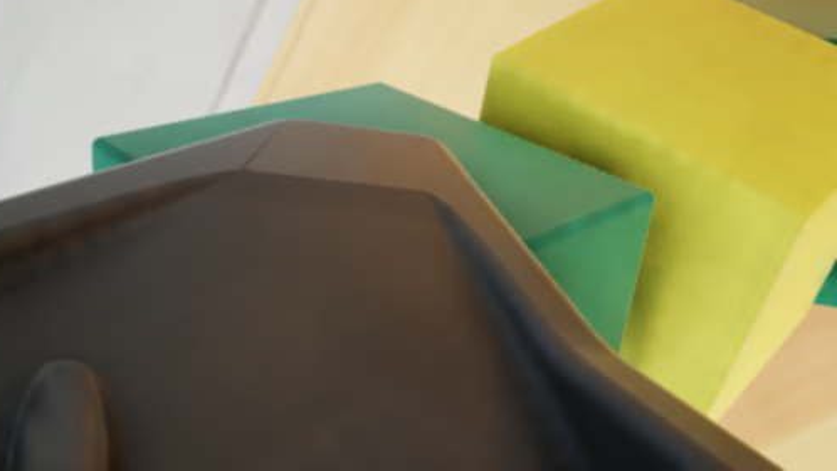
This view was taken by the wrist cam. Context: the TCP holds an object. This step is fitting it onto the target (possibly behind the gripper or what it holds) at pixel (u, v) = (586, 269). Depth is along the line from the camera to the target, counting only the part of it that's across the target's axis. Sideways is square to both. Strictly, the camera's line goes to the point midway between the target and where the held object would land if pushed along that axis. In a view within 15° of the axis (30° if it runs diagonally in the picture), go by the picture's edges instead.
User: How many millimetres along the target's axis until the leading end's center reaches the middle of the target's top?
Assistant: 5 mm
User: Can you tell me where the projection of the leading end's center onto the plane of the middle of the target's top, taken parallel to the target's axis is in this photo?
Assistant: (516, 256)
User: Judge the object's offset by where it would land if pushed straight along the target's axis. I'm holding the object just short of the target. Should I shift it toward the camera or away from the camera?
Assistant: I should shift it toward the camera.
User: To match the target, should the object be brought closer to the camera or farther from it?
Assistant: Closer
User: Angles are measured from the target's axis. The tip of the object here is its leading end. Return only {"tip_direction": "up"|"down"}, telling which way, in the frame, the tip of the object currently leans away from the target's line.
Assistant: {"tip_direction": "down"}
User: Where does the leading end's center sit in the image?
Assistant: (481, 282)
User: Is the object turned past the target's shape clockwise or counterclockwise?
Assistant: counterclockwise
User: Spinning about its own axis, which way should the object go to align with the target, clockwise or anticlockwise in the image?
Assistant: It should go clockwise.
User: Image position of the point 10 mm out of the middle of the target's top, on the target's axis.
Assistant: (519, 325)
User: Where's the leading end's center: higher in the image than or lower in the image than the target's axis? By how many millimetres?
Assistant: higher, 5 mm
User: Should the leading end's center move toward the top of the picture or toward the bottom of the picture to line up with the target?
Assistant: down
